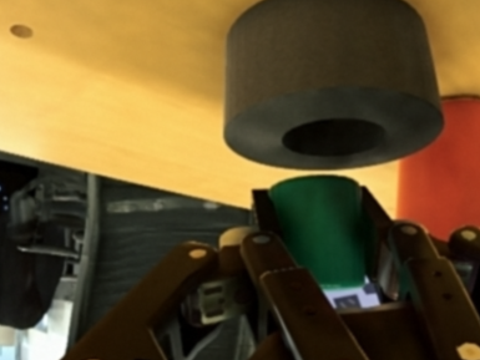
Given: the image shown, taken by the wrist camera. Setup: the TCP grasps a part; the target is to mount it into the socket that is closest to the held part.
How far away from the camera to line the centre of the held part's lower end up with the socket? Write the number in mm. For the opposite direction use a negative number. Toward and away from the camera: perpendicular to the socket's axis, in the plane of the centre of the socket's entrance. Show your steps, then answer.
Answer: Leading end at (314, 186), socket at (334, 139)
Gap along the axis ≈ 13.0 mm
Pushed straight in, it lands at (312, 153)
Its miss has a component of 12.7 px farther from the camera
Scale that way ≈ 0.92 px/mm
Offset = 12.7 / 0.92 = 13.8 mm
Final answer: -13.8
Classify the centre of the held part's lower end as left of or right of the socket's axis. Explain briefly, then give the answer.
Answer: Leading end at (314, 186), socket at (334, 139)
Gap along the axis ≈ 13.0 mm
Pushed straight in, it lands at (312, 153)
Its miss has a component of 22.8 px left
Scale that way ≈ 2.73 px/mm
Offset = 22.8 / 2.73 = 8.4 mm
Final answer: Left
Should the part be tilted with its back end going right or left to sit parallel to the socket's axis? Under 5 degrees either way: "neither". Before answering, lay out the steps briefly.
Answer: Leading end at (314, 186)
30 mm back along its center line: (318, 267)
If it were straight, that would be at (316, 267)
The difference has a component of 2.2 px right
At about 2.8 px/mm, that's 2.2 / 2.8 = 0.8 mm
Its back end leans asin(0.8 / 30) = 2° that way, so its leading end points left
Final answer: neither
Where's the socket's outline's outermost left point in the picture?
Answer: (281, 142)
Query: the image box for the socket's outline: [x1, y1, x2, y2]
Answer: [281, 118, 387, 156]
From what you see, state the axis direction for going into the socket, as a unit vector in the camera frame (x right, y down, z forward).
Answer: [0.01, -0.96, 0.29]
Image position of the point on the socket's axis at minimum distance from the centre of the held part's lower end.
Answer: (336, 175)
